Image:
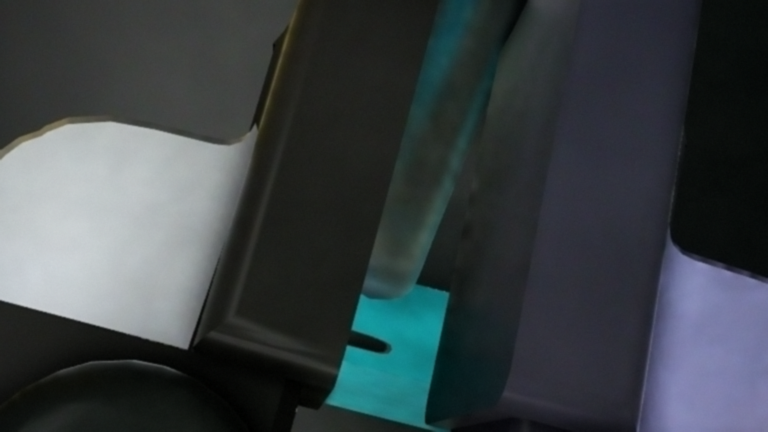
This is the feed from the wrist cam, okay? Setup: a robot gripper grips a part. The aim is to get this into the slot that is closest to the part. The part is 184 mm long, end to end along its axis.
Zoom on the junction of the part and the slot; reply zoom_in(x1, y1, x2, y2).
zoom_in(210, 92, 550, 432)
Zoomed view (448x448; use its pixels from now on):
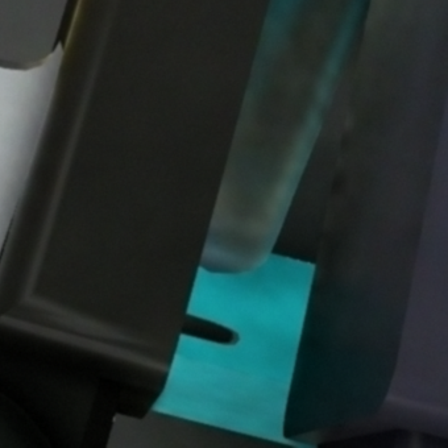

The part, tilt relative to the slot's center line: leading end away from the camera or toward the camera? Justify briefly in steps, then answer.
Leading end at [199, 263]
50 mm back along its center line: [255, 97]
If it were straight, that would be at [251, 55]
The difference has a component of 38.4 px toward the camera
At about 9.63 px/mm, that's 38.4 / 9.63 = 4.0 mm
Its rear end leans asin(4.0 / 50) = 5° that way, so its leading end points away from the camera
Answer: away

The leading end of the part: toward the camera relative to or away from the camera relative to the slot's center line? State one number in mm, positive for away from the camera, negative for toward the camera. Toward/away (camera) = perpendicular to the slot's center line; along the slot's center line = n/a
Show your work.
Leading end at [199, 263], slot at [179, 322]
Gap along the axis ≈ 18.3 mm
Pushed straight in, it lands at [188, 309]
Its miss has a component of 14.4 px away from the camera
Scale that way ≈ 6.56 px/mm
Offset = 14.4 / 6.56 = 2.2 mm
Answer: 2.2

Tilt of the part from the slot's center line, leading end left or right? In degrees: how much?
left, 1 degree

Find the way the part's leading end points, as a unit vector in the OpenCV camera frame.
[-0.12, 0.38, 0.92]

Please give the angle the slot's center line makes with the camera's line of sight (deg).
19 degrees
